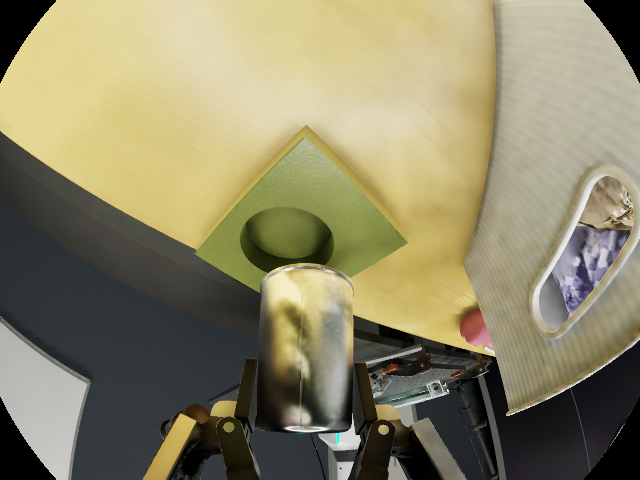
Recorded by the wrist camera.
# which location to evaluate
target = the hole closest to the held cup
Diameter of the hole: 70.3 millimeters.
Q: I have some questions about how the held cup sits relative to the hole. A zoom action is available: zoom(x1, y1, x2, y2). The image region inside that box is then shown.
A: zoom(150, 130, 470, 450)
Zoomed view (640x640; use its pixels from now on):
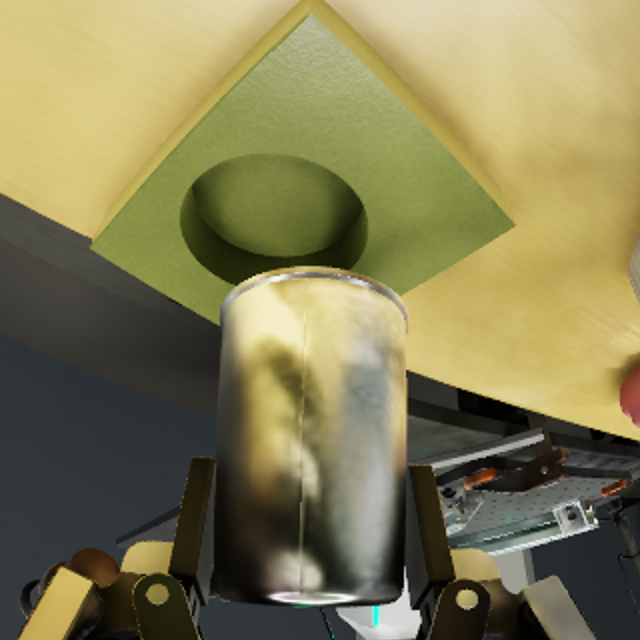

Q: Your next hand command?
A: Tilt the held cup's back end 4° nearer to the camera, pivoting on its leading end. Move the held cup 16.8 mm to the left and 12.7 mm nearer to the camera. Then guide it straight in.
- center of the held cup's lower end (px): [314, 325]
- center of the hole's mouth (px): [273, 232]
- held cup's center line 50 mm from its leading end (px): [311, 466]
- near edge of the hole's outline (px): [275, 153]
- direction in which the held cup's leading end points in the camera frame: [-0.01, -0.72, 0.70]
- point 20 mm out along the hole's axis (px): [268, 273]
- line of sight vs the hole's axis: 43°
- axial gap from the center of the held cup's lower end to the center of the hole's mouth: 31.3 mm
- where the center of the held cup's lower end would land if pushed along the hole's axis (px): [315, 259]
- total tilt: 4°
